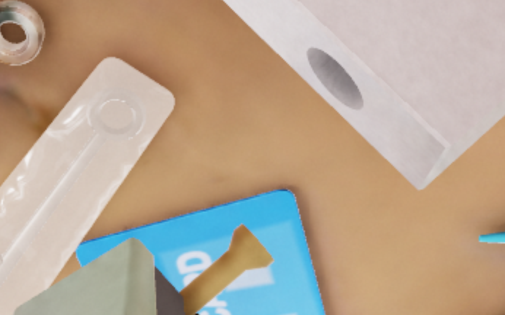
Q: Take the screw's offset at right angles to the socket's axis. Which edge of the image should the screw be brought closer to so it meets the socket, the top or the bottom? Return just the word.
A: top

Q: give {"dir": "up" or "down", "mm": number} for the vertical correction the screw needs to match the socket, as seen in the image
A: {"dir": "up", "mm": 9}

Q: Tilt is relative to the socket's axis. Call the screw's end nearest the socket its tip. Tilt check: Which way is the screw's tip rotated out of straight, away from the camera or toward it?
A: The tip is rotated 3.4° toward the camera.

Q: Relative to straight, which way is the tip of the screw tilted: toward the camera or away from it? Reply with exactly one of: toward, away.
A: toward

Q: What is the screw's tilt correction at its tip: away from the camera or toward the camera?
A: The tip needs 3.4° away from the camera.

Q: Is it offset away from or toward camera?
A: Away

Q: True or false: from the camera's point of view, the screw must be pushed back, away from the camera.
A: False
